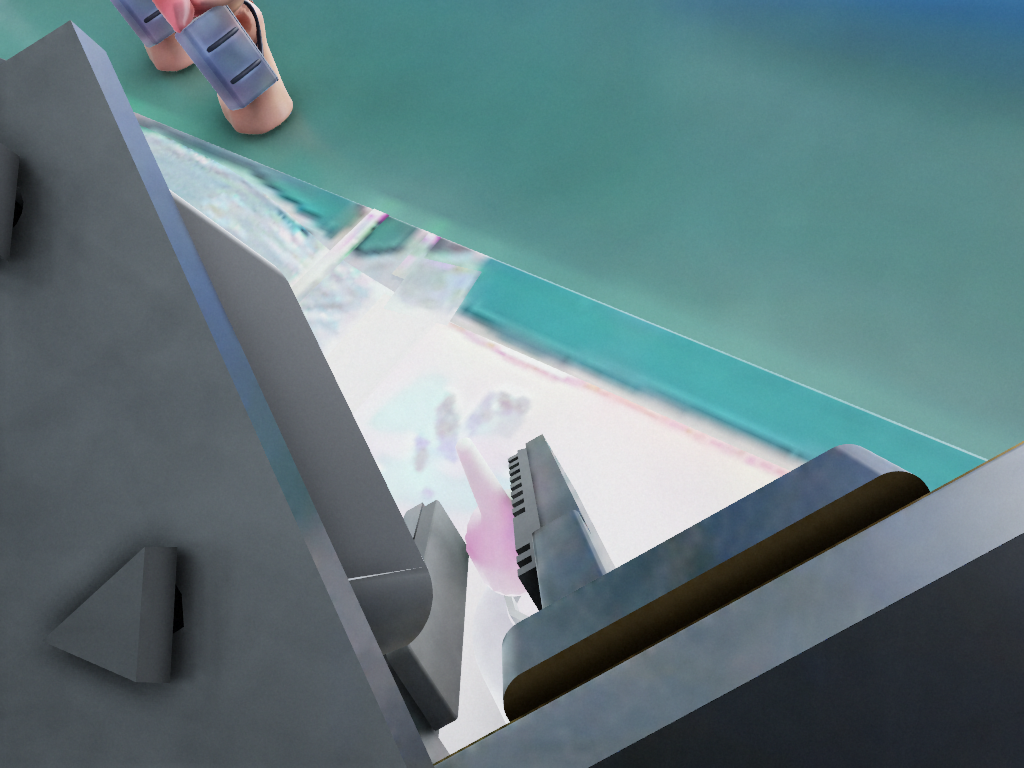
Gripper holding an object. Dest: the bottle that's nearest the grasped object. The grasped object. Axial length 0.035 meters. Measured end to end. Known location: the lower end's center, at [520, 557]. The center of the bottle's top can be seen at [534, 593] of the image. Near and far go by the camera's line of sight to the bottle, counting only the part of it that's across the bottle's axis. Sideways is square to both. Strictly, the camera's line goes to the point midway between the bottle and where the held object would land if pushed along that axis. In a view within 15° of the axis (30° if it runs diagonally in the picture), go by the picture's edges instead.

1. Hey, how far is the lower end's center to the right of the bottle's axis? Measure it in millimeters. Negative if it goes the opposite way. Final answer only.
0.9
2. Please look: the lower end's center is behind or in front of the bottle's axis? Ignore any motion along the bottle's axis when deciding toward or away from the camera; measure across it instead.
Behind
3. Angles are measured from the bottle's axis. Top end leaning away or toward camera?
away
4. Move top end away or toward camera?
toward
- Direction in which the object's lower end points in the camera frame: [0.28, 0.65, 0.70]
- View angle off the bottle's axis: 24.3 degrees
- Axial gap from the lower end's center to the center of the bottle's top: 13.2 mm
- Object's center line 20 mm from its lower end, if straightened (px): [495, 507]
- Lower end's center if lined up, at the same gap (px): [520, 566]
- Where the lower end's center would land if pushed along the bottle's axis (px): [534, 584]
